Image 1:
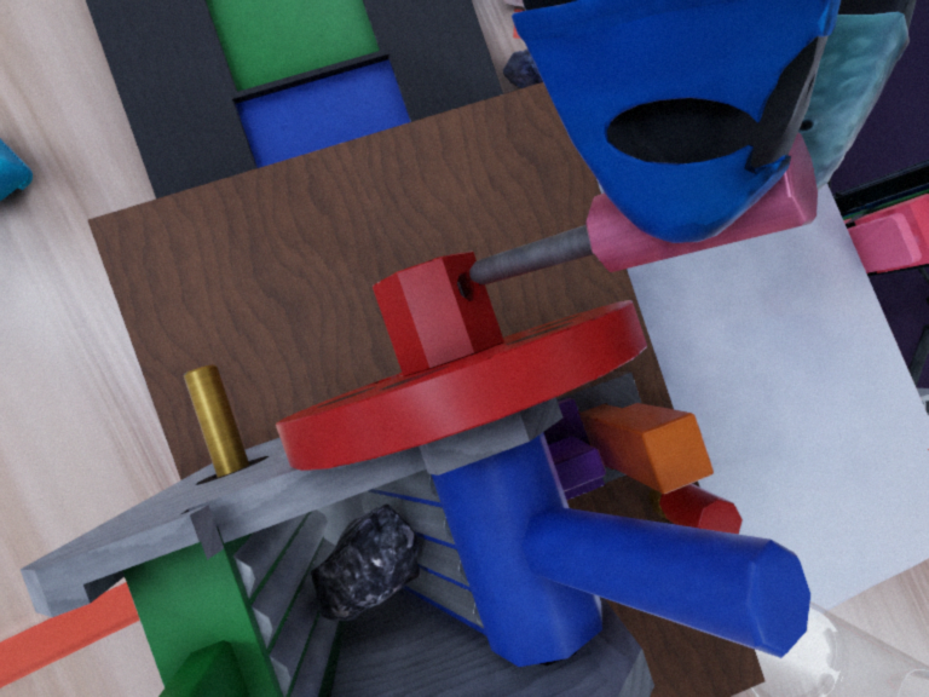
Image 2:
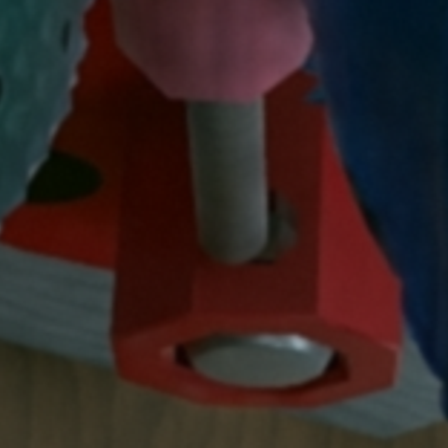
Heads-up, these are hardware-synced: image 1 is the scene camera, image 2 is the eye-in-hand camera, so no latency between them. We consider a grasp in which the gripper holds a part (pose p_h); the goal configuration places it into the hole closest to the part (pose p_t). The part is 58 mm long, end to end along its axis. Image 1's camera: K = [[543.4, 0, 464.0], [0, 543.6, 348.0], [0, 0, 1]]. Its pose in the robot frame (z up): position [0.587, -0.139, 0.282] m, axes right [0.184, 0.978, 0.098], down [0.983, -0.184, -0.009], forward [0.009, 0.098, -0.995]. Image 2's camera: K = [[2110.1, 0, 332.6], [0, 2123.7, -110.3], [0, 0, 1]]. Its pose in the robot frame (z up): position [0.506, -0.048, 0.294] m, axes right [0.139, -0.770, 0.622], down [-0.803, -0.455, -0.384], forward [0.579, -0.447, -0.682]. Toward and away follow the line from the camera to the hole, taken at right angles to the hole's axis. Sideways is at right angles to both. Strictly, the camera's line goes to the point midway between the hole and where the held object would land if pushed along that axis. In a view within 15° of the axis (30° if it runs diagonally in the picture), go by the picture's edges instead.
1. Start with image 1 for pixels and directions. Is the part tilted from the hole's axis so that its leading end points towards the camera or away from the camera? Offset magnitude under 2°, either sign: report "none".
none

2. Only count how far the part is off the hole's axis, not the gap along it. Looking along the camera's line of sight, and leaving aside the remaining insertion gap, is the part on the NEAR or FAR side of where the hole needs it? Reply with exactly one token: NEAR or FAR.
FAR

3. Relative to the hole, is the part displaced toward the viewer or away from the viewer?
Away from the viewer

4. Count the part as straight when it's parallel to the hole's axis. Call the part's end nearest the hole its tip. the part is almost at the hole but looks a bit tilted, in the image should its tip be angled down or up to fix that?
its tip should be angled down.

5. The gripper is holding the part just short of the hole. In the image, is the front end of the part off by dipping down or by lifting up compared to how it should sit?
up
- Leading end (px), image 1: [474, 274]
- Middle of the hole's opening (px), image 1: [468, 286]
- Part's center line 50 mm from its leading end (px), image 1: [736, 195]
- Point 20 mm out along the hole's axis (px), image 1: [544, 253]
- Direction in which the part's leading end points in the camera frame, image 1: [-0.69, 0.11, 0.72]
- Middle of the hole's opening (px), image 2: [258, 225]
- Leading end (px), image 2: [233, 245]
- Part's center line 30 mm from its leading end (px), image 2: [219, 23]
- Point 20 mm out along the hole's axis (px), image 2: [256, 112]
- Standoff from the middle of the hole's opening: 0.9 mm
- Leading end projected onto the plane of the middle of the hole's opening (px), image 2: [233, 249]
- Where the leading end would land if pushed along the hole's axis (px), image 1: [471, 275]

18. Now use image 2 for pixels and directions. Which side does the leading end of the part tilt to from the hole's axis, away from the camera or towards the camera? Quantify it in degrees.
Towards, 6°
